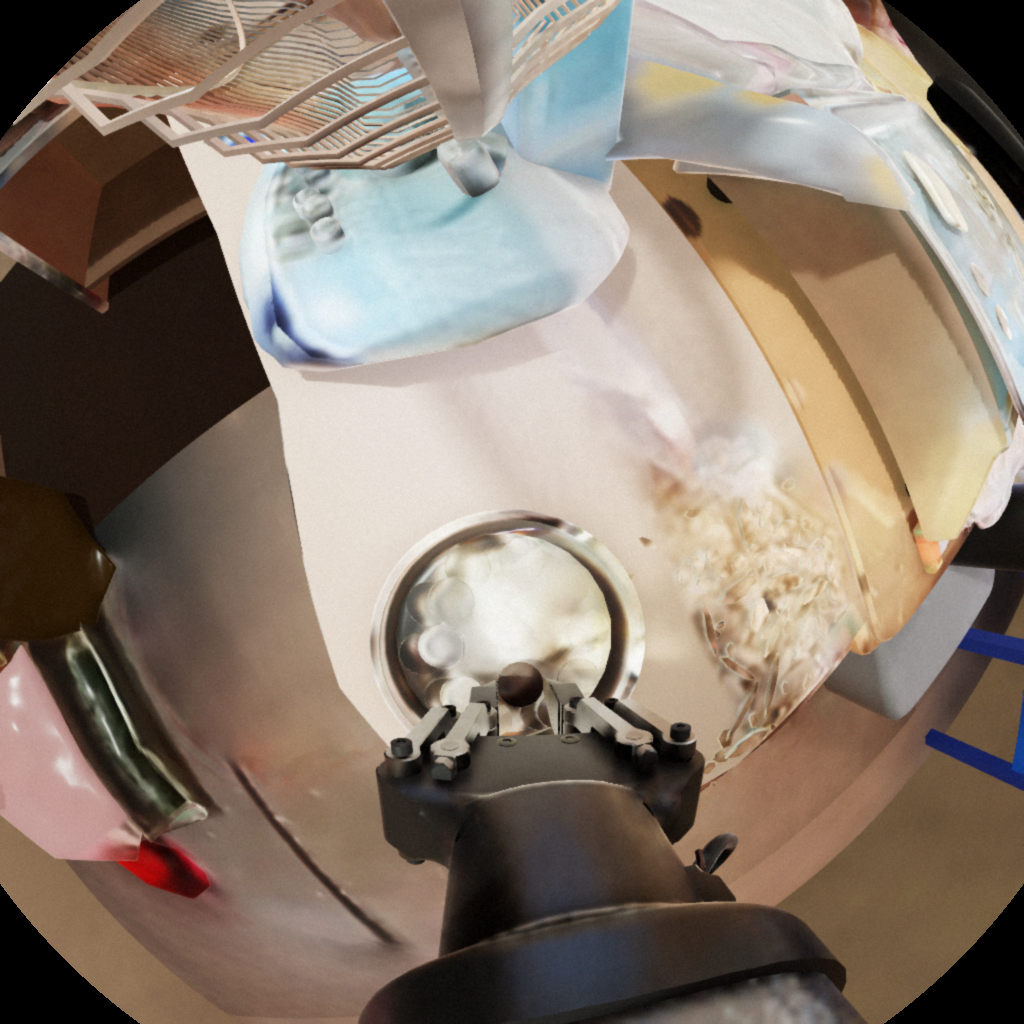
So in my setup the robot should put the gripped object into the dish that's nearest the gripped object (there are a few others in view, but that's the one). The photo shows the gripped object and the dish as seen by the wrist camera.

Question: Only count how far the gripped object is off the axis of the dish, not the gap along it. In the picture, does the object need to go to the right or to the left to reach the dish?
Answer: It needs to go to the left.
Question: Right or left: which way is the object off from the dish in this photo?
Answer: It's off to the right.
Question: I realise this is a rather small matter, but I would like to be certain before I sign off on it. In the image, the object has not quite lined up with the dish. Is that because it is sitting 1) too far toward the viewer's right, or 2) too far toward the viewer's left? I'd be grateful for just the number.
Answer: 1
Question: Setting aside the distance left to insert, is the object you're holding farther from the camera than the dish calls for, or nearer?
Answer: Farther
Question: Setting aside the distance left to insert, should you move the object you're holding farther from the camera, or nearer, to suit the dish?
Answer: Nearer
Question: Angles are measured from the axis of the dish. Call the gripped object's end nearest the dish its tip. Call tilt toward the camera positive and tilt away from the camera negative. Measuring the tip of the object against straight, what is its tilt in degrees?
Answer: -10.1°
